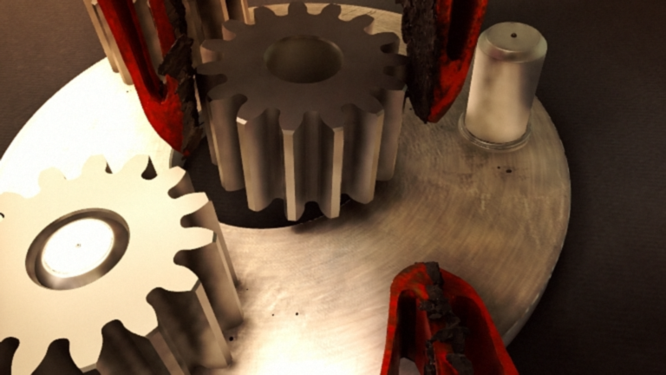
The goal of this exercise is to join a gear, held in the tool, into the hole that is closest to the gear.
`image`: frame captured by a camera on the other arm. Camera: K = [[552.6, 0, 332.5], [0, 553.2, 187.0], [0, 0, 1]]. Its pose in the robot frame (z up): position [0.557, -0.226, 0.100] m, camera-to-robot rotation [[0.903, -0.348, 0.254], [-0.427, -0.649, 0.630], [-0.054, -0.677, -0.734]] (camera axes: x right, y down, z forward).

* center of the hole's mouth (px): [274, 146]
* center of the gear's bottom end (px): [305, 149]
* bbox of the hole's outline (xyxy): [170, 83, 378, 227]
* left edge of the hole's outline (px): [170, 161]
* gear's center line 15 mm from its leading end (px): [304, 98]
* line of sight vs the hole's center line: 47.8 deg
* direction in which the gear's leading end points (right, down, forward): [-0.03, 0.65, 0.76]
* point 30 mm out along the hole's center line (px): [255, 39]
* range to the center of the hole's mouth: 13.6 cm
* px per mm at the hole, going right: 4.1
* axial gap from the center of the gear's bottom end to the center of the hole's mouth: 4 mm
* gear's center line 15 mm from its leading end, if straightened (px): [298, 97]
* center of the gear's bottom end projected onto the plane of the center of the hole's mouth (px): [306, 162]
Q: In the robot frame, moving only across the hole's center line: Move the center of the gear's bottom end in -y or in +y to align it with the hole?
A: +y
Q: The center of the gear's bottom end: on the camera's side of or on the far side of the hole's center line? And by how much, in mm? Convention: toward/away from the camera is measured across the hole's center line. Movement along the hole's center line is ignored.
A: 7 mm to the camera's side
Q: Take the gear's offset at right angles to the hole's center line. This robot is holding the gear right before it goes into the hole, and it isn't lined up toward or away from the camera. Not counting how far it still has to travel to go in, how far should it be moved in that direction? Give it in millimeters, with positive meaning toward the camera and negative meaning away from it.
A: -7 mm
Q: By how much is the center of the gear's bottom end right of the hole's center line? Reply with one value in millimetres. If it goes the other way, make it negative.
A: 7
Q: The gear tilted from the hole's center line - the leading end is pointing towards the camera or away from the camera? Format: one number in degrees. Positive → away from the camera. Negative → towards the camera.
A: 2.6
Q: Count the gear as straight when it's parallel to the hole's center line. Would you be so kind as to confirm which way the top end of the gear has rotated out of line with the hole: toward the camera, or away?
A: Toward
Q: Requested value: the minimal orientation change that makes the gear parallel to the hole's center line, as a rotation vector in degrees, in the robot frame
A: [-4, -3, 0]
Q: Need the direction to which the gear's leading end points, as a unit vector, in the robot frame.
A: [-0.06, 0.06, -1.00]
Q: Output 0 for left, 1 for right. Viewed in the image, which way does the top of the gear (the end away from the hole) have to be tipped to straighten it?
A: 0
